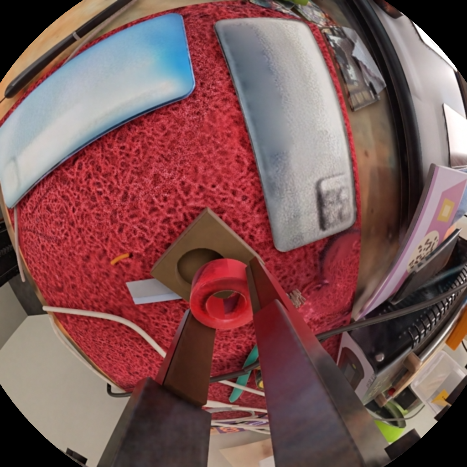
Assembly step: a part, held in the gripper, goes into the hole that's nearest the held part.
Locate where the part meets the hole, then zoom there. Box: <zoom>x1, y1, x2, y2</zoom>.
<zoom>130, 190, 290, 350</zoom>
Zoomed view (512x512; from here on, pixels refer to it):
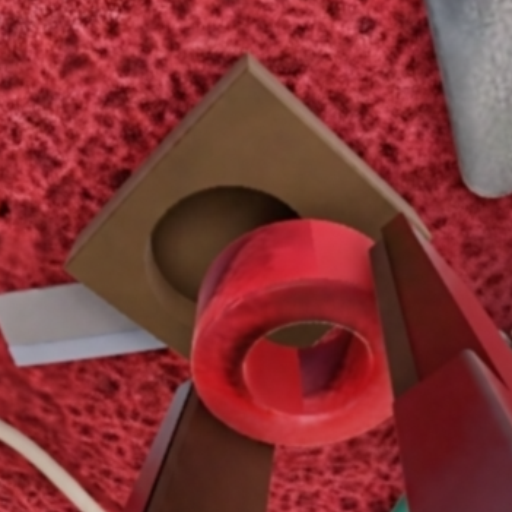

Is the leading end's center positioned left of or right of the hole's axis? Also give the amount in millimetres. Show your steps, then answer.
Leading end at (301, 305), hole at (231, 266)
Gap along the axis ≈ 20.0 mm
Pushed straight in, it lands at (289, 245)
Its miss has a component of 59.8 px right
Scale that way ≈ 5.52 px/mm
Offset = 59.8 / 5.52 = 10.8 mm
Final answer: 10.8 mm right

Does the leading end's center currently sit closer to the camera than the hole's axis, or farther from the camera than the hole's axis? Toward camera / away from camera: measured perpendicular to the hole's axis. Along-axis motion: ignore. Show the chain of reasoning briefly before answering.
Leading end at (301, 305), hole at (231, 266)
Gap along the axis ≈ 20.0 mm
Pushed straight in, it lands at (289, 245)
Its miss has a component of 15.2 px closer to the camera
Scale that way ≈ 4.85 px/mm
Offset = 15.2 / 4.85 = 3.1 mm
Final answer: Closer

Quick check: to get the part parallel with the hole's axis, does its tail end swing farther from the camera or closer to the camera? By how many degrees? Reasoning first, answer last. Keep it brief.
If it were straight, the part would be seen about 34° from end-on
It's seen about 37° from end-on
Its tail end leans 37 - 34 = 3° farther from the camera, so its leading end points closer to the camera
Final answer: 3° closer
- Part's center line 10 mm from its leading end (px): (306, 348)
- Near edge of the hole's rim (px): (221, 185)
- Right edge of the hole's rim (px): (317, 257)
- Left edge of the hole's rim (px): (145, 272)
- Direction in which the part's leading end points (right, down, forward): [-0.11, -0.37, 0.92]
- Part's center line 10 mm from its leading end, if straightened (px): (309, 344)
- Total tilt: 5°
